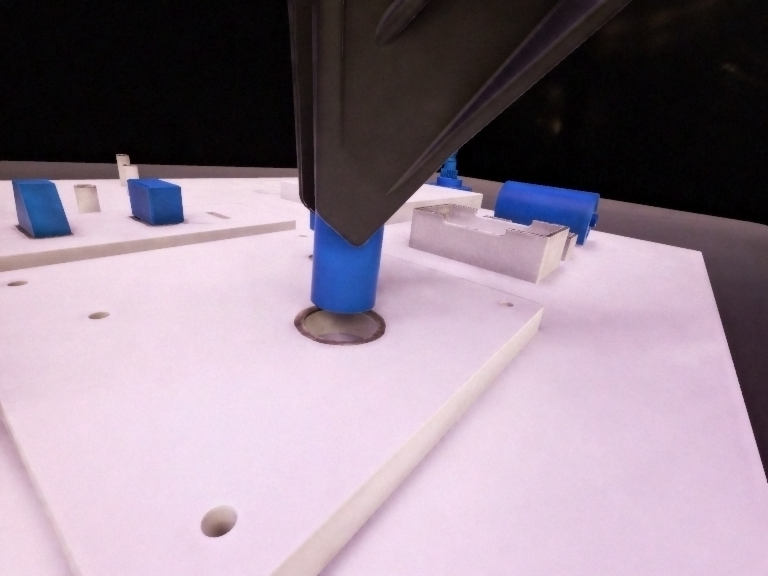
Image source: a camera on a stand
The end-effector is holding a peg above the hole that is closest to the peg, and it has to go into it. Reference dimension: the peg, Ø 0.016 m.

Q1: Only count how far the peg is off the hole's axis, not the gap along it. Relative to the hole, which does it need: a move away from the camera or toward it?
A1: toward
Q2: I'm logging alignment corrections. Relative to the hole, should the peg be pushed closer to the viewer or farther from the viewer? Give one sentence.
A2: It should be pushed closer to the viewer.
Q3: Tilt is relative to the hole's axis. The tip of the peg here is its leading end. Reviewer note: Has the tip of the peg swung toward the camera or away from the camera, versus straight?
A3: The tip has swung 3° toward the camera.
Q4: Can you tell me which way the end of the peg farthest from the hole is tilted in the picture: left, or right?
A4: Right
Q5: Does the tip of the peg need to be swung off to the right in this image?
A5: Yes.
